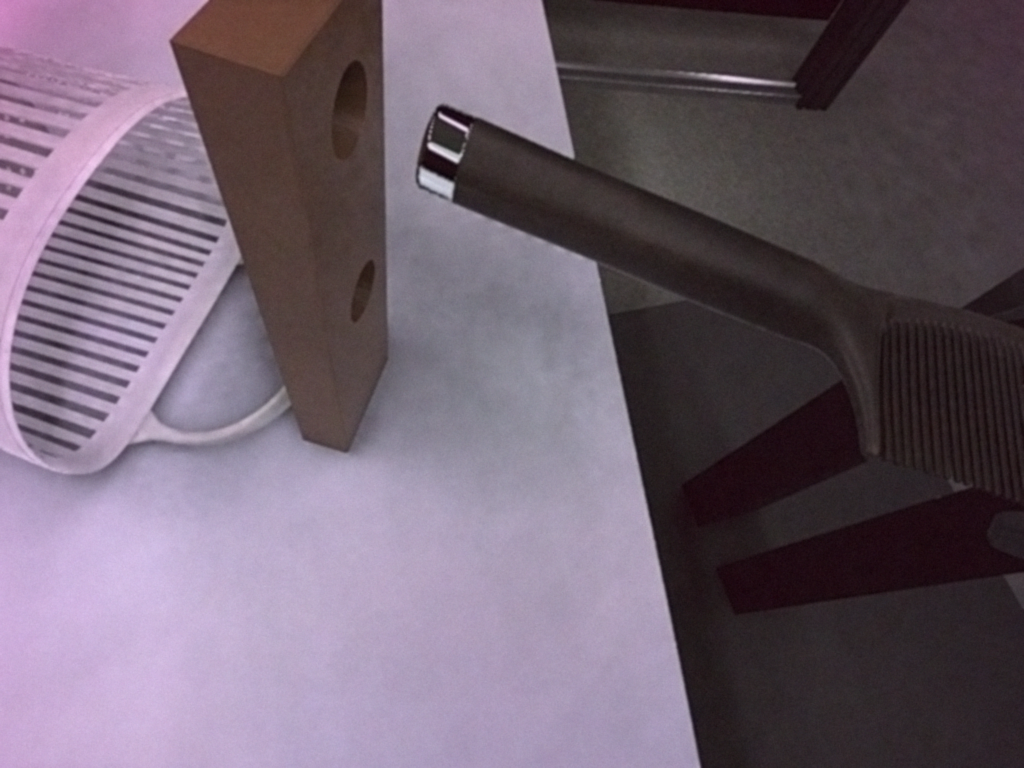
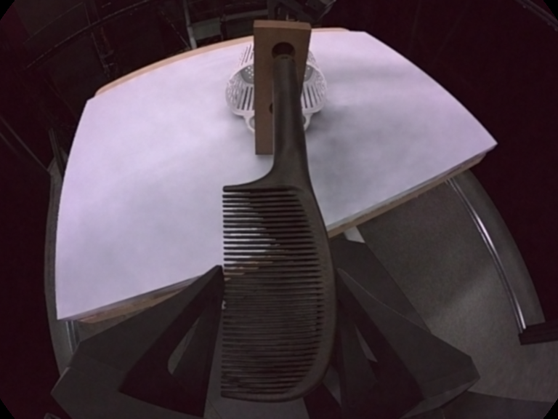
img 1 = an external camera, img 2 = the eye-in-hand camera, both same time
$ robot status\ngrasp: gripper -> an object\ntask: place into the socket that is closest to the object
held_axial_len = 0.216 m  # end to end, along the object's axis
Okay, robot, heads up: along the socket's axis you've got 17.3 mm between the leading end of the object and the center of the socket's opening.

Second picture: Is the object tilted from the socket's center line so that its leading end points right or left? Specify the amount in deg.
Right, 1 degree
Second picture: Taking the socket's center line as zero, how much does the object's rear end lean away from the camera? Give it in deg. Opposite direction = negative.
+4
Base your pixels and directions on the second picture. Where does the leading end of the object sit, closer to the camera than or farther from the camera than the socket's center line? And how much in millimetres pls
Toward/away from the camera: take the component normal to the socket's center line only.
Farther, 2 mm
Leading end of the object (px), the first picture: [426, 145]
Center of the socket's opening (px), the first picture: [350, 111]
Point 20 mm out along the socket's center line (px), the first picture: [439, 140]
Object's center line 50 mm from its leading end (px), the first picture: [635, 225]
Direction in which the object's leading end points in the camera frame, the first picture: [-0.94, -0.33, -0.10]
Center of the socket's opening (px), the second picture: [283, 52]
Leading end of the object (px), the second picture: [284, 63]
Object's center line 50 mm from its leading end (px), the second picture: [287, 102]
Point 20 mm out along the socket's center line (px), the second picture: [284, 62]
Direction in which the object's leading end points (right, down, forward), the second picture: [-0.03, -0.92, 0.39]
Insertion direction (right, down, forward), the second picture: [-0.03, -0.89, 0.46]
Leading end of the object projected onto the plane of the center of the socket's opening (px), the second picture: [283, 54]
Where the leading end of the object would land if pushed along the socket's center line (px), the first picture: [350, 121]
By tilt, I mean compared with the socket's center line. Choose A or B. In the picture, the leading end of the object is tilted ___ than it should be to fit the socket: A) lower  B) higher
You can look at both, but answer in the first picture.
B
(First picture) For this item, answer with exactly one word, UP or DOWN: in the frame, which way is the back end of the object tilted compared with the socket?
DOWN
